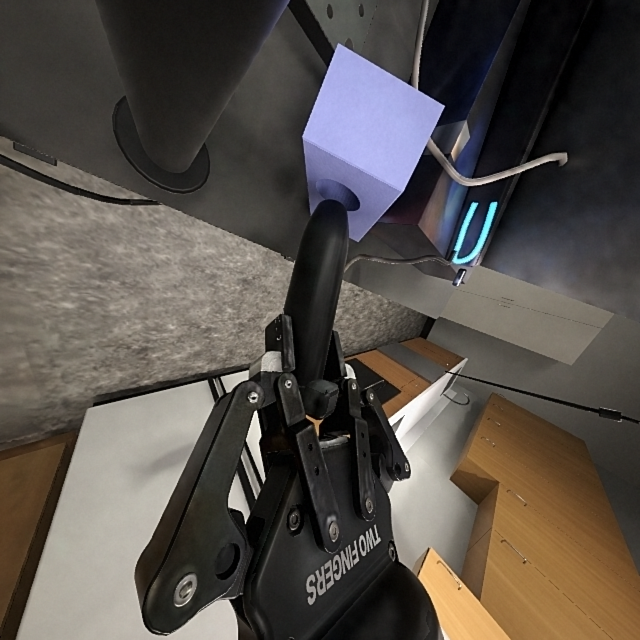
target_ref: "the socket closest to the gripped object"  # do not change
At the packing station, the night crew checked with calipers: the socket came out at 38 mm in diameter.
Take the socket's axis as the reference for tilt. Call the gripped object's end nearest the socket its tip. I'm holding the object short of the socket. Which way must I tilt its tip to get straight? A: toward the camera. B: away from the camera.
A

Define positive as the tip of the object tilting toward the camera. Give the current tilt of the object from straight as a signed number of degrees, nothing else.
-19

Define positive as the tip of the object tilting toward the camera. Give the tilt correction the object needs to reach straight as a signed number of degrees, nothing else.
19

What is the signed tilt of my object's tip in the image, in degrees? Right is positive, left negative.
-10°

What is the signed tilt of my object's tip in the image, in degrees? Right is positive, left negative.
-10°

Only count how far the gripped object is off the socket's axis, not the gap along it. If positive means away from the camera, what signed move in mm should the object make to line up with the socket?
-5 mm

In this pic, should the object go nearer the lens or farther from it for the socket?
Nearer
